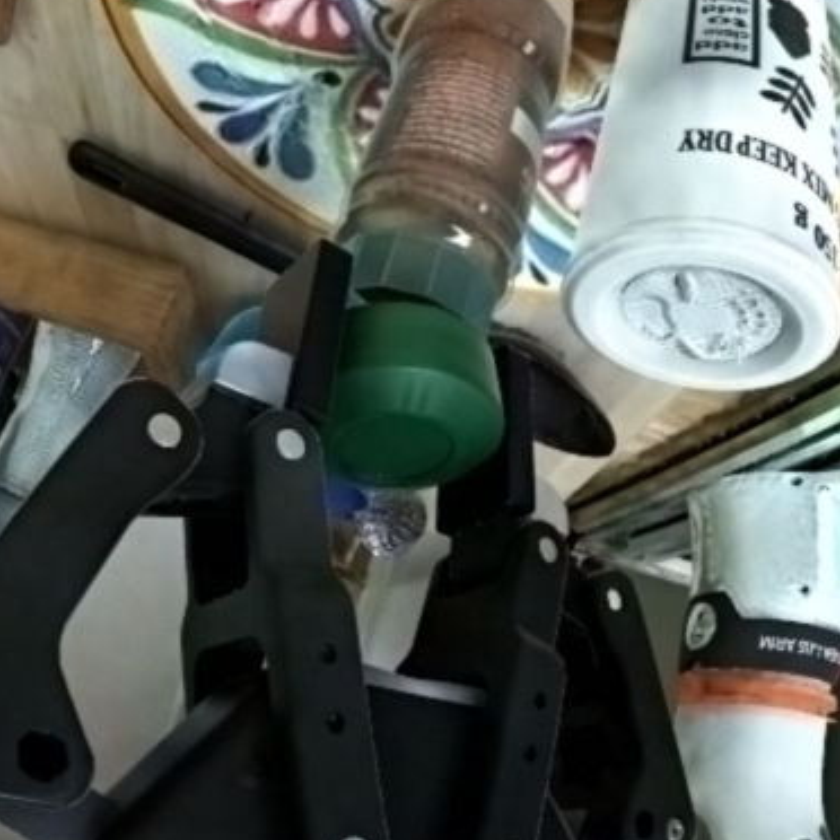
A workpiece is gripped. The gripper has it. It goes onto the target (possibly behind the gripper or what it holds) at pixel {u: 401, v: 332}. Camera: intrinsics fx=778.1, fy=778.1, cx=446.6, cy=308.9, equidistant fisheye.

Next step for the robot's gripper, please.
Tilt the workpiece's rear end 13 degrees to the left and 15 degrees away from the viewer, pivoting on its leading end. Then slide it straight on.
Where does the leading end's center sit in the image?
(392, 372)
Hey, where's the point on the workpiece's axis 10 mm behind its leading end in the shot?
(392, 413)
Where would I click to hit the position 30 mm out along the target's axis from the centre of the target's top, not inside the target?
(361, 469)
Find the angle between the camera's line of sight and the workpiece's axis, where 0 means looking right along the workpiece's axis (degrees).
51 degrees
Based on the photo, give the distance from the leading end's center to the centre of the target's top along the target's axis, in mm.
9.1 mm
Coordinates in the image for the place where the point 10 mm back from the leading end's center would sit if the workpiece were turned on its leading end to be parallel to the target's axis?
(379, 417)
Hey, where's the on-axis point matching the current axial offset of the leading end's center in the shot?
(390, 371)
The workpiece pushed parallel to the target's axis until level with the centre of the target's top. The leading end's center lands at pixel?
(403, 333)
